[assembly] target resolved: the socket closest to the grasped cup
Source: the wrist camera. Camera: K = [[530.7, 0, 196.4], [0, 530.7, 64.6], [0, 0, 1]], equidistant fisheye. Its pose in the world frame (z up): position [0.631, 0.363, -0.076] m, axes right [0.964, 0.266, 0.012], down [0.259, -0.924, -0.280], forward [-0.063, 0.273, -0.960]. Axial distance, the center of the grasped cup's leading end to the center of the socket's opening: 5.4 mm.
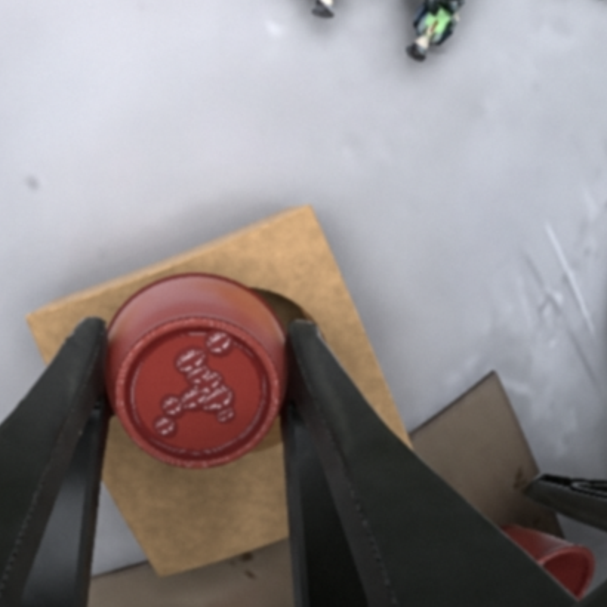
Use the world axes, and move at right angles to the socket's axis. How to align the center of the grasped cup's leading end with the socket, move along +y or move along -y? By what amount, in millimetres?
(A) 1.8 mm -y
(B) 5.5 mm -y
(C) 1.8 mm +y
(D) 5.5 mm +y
A

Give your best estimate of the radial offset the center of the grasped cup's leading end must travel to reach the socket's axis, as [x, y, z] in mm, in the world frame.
[10.4, -1.8, 0.0]

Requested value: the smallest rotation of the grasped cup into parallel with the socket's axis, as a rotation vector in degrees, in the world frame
[6, 2, 0]

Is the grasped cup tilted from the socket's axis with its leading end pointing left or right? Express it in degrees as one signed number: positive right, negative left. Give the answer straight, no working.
-1

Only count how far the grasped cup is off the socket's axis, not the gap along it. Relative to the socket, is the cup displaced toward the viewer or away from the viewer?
Toward the viewer

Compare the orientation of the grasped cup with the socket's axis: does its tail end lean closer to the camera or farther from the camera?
Closer

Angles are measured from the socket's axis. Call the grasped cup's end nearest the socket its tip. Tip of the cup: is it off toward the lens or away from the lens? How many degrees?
Away from the lens, 6°
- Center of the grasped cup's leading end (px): (195, 362)
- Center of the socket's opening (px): (239, 374)
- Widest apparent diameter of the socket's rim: 185 px
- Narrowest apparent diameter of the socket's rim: 166 px
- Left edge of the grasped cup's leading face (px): (102, 375)
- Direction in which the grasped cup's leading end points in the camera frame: [-0.01, 0.39, 0.92]
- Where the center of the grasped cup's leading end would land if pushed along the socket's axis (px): (195, 356)
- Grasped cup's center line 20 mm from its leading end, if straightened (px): (196, 393)
